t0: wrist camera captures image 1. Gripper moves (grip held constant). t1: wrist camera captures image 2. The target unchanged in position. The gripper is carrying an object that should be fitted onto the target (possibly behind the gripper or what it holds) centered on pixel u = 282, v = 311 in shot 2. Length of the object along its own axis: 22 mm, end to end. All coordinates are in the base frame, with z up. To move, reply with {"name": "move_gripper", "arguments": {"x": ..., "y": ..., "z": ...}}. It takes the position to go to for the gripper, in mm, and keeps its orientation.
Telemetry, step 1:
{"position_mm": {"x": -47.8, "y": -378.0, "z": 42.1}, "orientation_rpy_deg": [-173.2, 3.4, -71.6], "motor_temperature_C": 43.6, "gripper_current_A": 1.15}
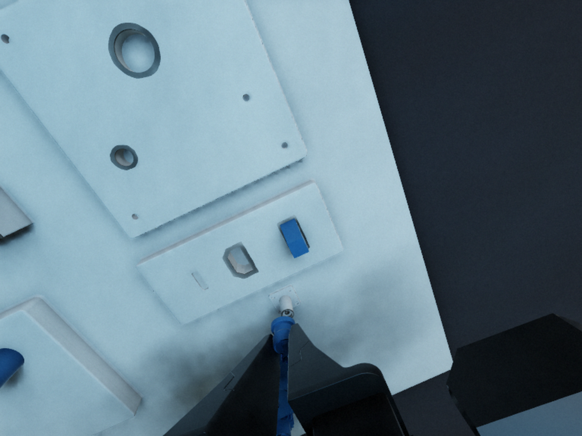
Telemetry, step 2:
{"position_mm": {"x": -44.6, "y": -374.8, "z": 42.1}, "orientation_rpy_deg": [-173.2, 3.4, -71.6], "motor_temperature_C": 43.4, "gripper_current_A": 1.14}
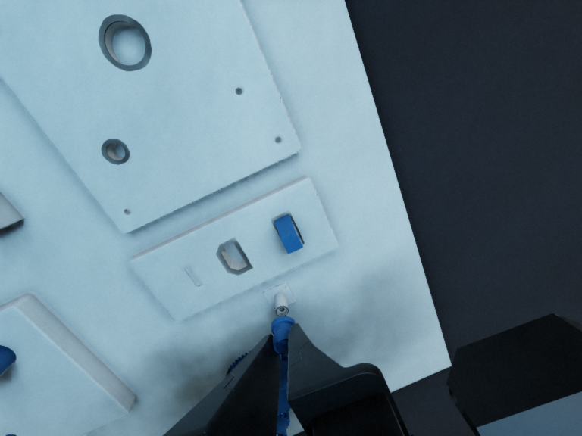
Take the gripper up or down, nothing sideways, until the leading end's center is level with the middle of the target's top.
{"name": "move_gripper", "arguments": {"x": -44.6, "y": -374.8, "z": 30.2}}

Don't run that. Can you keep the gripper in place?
{"name": "move_gripper", "arguments": {"x": -44.6, "y": -374.8, "z": 42.1}}

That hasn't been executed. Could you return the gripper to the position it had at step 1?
{"name": "move_gripper", "arguments": {"x": -47.8, "y": -378.0, "z": 42.1}}
